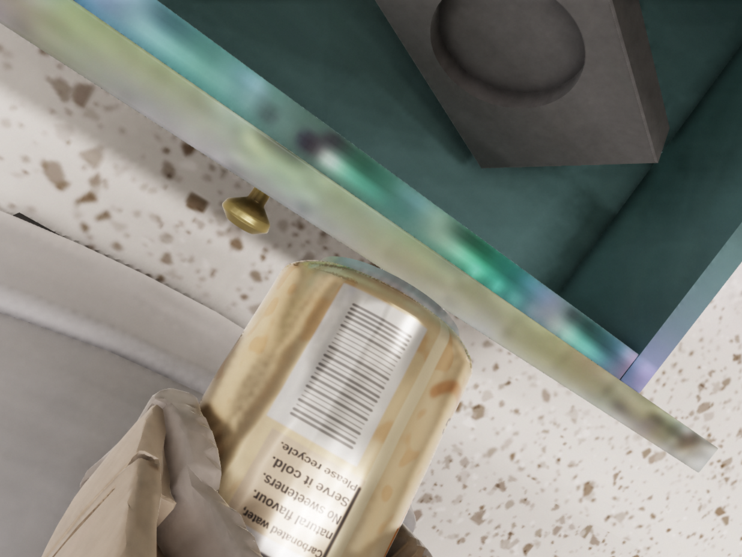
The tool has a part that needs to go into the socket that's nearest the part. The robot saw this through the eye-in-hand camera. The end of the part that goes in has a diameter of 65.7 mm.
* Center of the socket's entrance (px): (503,51)
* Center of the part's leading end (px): (388,300)
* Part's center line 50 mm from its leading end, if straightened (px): (316,451)
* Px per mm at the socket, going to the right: 2.2

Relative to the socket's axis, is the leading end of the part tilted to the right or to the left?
Right

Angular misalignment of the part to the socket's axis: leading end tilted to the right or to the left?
Right
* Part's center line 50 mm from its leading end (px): (307,446)

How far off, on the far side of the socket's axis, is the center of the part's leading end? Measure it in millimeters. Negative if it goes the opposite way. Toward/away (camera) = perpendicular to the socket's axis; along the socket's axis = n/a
-33.1

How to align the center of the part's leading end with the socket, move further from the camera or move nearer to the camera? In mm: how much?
Further, 33.1 mm
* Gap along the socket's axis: 137.3 mm
